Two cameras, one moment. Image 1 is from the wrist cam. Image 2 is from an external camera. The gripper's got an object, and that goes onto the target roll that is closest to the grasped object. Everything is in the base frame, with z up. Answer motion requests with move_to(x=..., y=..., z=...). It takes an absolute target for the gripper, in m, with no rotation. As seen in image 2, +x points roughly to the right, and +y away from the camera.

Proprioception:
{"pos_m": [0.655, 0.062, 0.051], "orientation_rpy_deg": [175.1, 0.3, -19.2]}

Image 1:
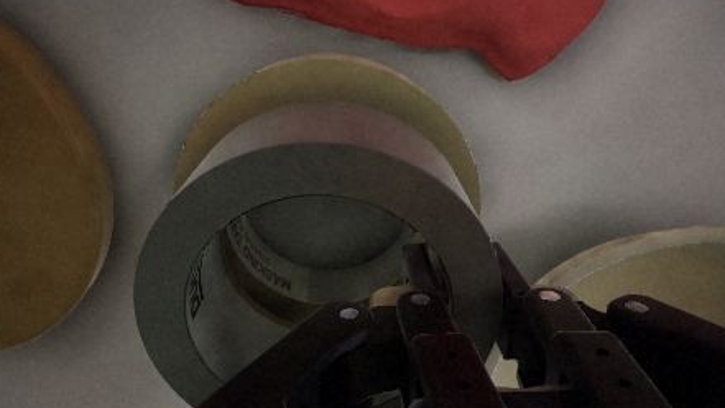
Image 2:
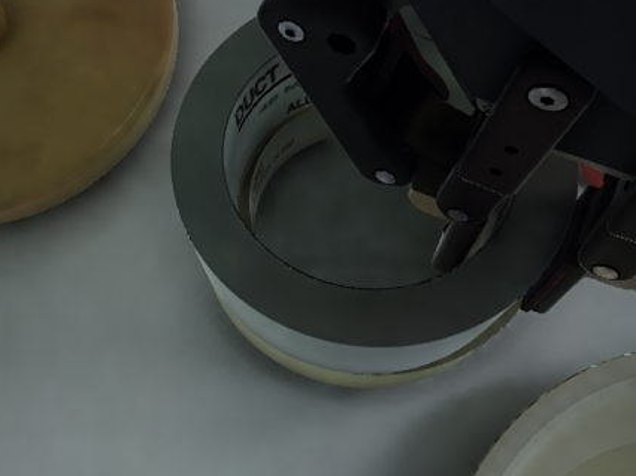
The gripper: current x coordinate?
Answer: 0.655 m
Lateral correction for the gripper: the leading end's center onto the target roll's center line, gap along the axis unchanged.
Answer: move_to(x=0.658, y=0.068, z=0.051)
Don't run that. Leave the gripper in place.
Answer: move_to(x=0.655, y=0.062, z=0.051)
